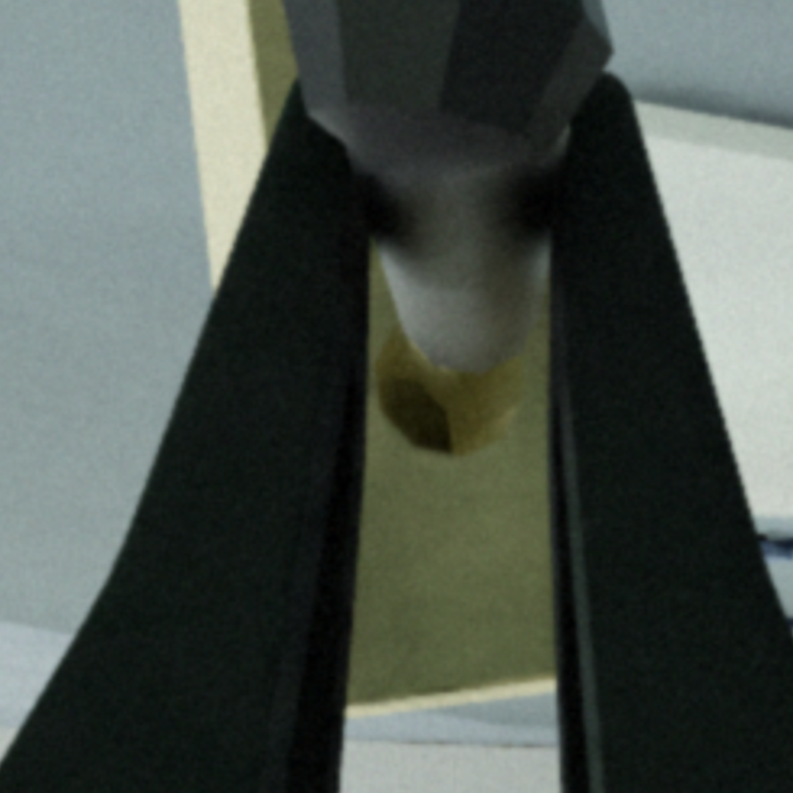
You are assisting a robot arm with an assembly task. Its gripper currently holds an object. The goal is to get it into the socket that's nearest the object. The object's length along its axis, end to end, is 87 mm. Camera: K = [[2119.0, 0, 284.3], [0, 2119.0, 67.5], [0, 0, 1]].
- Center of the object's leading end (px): (469, 302)
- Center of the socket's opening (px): (450, 379)
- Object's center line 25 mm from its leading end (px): (464, 247)
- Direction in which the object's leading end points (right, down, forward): [0.10, 0.25, 0.96]
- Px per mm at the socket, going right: 11.5
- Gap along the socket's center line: 18.2 mm
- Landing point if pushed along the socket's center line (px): (423, 350)
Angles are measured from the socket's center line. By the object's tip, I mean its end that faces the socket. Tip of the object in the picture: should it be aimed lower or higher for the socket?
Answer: lower
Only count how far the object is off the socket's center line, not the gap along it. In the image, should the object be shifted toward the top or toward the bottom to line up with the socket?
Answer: Toward the bottom
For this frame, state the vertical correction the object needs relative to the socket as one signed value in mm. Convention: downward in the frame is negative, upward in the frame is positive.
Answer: -2.4 mm
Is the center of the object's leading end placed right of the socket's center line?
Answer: No
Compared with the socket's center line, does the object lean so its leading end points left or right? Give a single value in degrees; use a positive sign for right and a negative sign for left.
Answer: 13
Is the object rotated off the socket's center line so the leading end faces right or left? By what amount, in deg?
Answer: 13° right
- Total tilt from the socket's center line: 14°
